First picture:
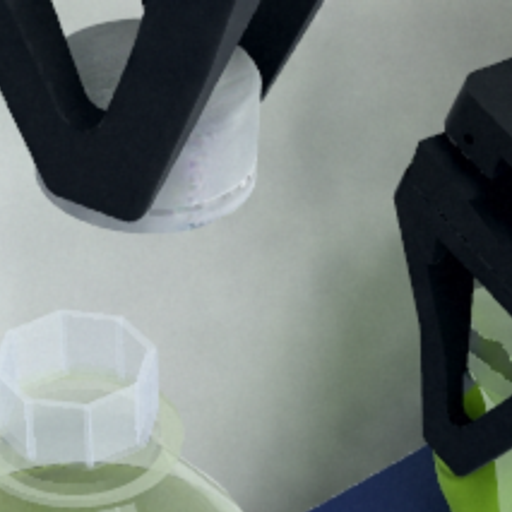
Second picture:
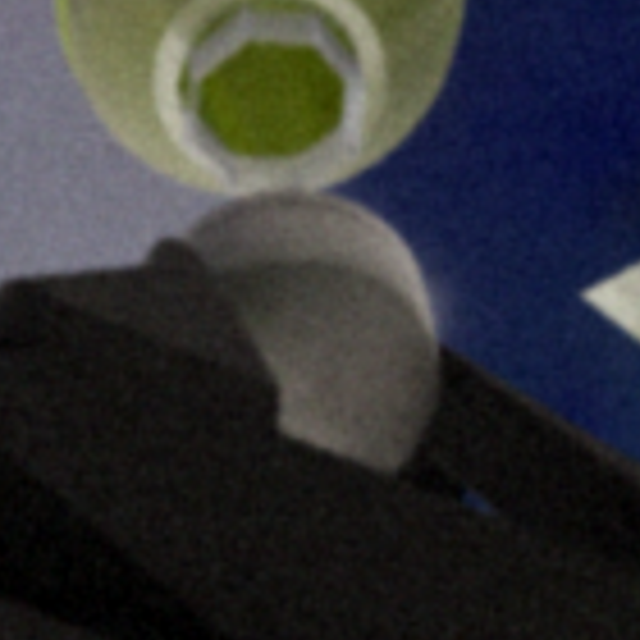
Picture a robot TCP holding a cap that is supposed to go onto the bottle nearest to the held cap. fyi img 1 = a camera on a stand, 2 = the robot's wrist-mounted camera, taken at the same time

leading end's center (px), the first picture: (145, 169)
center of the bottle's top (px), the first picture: (73, 359)
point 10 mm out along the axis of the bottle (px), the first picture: (70, 304)
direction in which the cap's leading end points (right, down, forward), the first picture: [-0.02, 0.77, 0.64]
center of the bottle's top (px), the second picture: (273, 116)
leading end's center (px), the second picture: (287, 312)
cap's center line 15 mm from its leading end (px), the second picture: (294, 384)
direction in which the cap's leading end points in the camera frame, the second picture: [0.06, -0.37, 0.93]
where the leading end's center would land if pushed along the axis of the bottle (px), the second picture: (277, 198)
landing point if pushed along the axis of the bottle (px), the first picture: (151, 360)
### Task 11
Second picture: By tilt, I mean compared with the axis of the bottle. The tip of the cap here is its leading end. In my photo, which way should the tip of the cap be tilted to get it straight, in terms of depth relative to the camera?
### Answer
Away from the camera
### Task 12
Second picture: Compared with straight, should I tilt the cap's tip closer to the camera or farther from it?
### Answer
Farther from the camera.
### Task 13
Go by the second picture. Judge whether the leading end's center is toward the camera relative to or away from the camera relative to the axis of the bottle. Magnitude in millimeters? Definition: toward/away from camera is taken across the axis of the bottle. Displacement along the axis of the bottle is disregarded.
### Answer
away, 11.5 mm
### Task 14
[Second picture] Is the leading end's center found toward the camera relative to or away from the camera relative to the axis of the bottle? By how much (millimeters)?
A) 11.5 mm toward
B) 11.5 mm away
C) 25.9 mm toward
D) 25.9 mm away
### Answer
B
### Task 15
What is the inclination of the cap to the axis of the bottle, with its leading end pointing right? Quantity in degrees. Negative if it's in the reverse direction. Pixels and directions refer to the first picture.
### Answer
-3.6
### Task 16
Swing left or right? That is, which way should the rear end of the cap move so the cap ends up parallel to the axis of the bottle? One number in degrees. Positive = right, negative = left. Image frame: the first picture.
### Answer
-3.6
